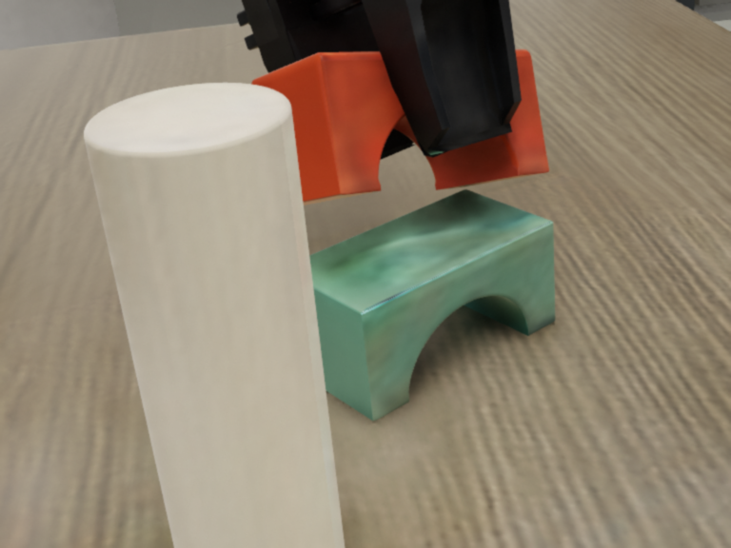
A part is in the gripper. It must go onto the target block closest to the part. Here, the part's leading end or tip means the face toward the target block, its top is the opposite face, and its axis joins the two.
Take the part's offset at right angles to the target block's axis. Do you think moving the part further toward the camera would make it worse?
No
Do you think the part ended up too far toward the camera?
No
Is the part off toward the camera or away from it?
away
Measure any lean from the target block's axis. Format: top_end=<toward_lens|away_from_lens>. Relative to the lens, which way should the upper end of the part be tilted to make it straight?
top_end=toward_lens
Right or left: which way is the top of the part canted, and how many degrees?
Left, 4 degrees
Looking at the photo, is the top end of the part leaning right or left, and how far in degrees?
Left, 4°
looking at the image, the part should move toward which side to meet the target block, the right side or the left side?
the right side
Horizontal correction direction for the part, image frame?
right
